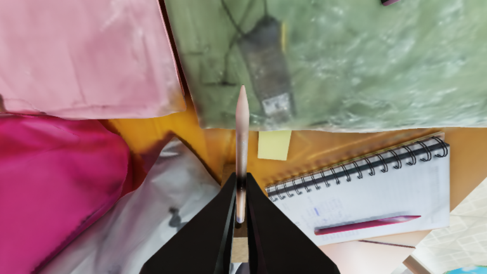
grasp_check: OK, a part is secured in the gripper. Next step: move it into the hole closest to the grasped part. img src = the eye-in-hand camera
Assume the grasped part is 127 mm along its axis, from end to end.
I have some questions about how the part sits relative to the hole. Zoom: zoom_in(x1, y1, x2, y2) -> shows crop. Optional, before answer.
zoom_in(190, 170, 290, 270)
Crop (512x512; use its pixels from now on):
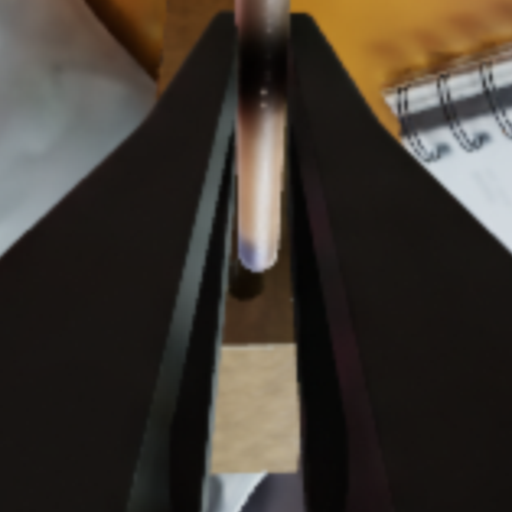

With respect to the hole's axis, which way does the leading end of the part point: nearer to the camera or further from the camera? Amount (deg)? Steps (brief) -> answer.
If it were straight, the part would be seen about 32° from end-on
It's seen about 26° from end-on
Its tail end leans 32 - 26 = 6° nearer to the camera, so its leading end points further from the camera
So: Further, 6°

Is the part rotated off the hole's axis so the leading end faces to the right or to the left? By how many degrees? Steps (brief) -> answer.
Leading end at (257, 255)
50 mm back along its center line: (261, 88)
If it were straight, that would be at (264, 59)
The difference has a component of 2.7 px to the left
At about 6.65 px/mm, that's 2.7 / 6.65 = 0.4 mm
Its tail end leans asin(0.4 / 50) = 0° that way
So: 0°

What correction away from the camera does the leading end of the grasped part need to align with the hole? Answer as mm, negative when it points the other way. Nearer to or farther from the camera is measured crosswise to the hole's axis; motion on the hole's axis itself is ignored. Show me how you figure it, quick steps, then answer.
Leading end at (257, 255), hole at (244, 278)
Gap along the axis ≈ 2.9 mm
Pushed straight in, it lands at (257, 264)
Its miss has a component of 14.0 px further from the camera
Scale that way ≈ 5.29 px/mm
Offset = 14.0 / 5.29 = 2.6 mm
So: -2.6
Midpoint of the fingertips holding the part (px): (263, 43)
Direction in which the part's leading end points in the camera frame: [-0.02, 0.81, 0.58]
